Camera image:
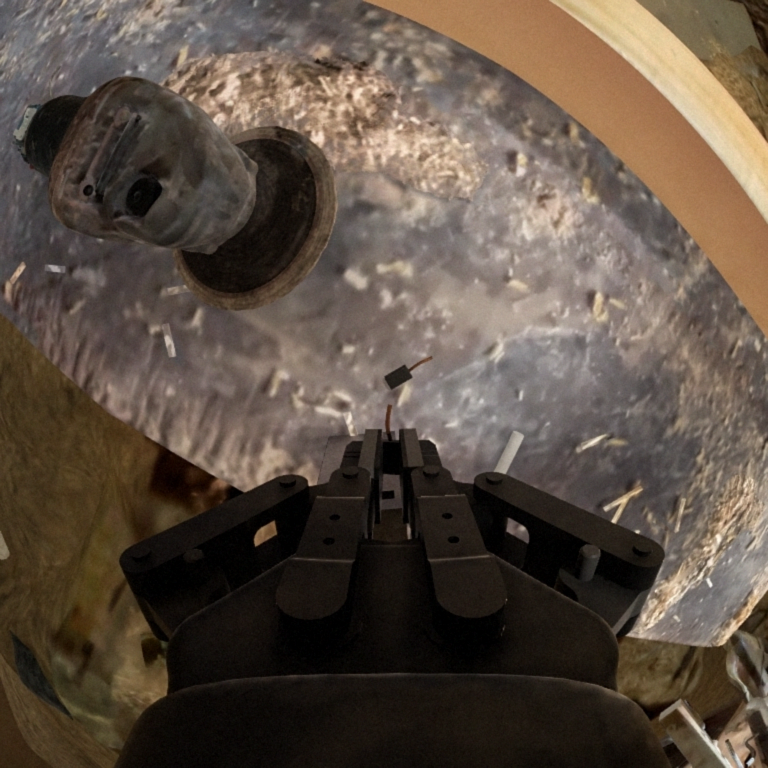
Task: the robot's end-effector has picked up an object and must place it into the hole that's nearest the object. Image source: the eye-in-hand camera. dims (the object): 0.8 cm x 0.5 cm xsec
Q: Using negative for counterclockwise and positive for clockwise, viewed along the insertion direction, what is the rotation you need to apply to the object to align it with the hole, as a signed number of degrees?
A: -14.2°
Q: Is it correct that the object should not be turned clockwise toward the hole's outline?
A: Yes
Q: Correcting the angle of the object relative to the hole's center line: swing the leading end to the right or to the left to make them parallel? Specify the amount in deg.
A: 4.2 degrees right
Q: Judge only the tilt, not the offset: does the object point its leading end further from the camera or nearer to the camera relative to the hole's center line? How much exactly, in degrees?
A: 10.2 degrees nearer
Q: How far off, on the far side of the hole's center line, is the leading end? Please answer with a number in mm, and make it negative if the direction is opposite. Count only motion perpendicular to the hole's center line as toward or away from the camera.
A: -0.2
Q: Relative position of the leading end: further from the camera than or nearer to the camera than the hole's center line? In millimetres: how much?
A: 0.2 mm nearer
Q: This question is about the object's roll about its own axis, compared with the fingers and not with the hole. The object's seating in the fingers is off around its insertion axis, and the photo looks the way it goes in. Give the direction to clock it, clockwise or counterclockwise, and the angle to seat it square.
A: counterclockwise, 12.3°
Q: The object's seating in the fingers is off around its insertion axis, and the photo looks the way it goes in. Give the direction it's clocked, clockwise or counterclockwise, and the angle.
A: clockwise, 12.3°
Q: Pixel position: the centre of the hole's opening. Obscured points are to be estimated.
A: (383, 495)
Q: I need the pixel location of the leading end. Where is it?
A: (391, 473)
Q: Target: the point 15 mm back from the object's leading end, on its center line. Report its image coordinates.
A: (390, 438)
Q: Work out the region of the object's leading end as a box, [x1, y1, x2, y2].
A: [380, 470, 401, 475]
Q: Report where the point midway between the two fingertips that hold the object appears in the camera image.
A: (391, 457)
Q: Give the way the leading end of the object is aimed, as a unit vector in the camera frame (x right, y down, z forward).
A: [0.02, 1.00, 0.09]
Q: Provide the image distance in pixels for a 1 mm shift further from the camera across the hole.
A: 1.2
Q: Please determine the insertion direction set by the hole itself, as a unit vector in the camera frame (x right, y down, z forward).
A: [0.08, 0.96, 0.27]
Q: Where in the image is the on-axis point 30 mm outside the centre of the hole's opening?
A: (376, 431)
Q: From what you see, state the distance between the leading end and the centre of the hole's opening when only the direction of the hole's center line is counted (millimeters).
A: 10.8
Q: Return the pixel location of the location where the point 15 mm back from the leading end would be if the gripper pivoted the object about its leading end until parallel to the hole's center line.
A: (388, 440)
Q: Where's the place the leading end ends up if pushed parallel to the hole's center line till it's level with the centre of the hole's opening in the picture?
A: (392, 494)
